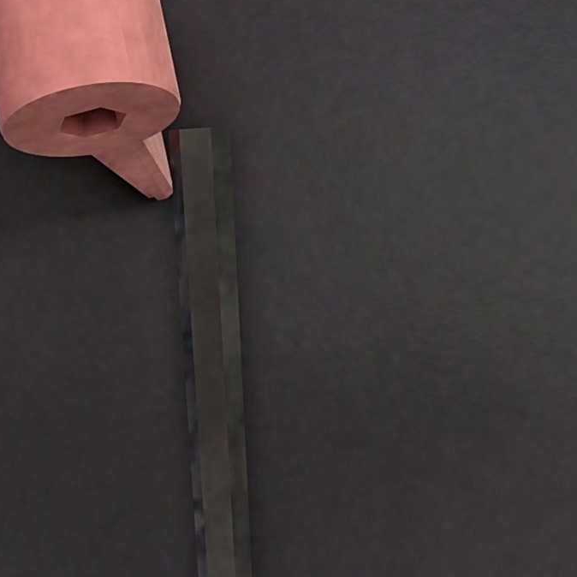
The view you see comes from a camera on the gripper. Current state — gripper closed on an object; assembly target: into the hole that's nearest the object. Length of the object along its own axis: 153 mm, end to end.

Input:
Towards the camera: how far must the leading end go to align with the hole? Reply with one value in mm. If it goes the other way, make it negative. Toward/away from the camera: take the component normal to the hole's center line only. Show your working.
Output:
Leading end at [198, 128], hole at [92, 122]
Gap along the axis ≈ 3.2 mm
Pushed straight in, it lands at [191, 94]
Its miss has a component of 8.7 px closer to the camera
Scale that way ≈ 4.3 px/mm
Offset = 8.7 / 4.3 = 2.0 mm
=> -2.0

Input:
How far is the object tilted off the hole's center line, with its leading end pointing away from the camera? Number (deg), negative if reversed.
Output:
-20

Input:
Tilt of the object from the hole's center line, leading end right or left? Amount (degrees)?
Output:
8 deg right
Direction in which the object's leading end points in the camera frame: [-0.06, -0.97, -0.23]
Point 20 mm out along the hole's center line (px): [133, 333]
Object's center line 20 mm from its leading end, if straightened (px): [245, 346]
